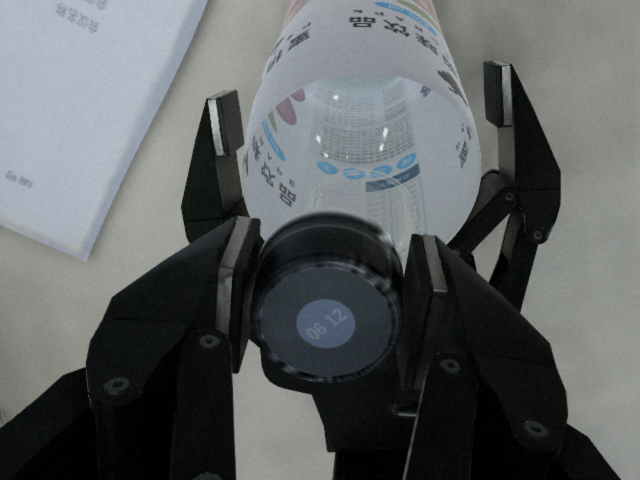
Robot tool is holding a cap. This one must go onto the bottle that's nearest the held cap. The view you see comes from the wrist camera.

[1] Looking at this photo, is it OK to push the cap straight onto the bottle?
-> No. Tilt the cap's tail end 6° further from the camera, pivoting on its leading end. Move the cap 7 mm to the right and 1 mm further from the camera. Then guide it straight on.
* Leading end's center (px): [329, 272]
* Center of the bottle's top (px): [359, 264]
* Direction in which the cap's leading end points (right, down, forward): [0.05, -0.46, 0.89]
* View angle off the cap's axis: 30°
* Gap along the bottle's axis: 4 mm
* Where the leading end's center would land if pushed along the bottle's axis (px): [330, 260]
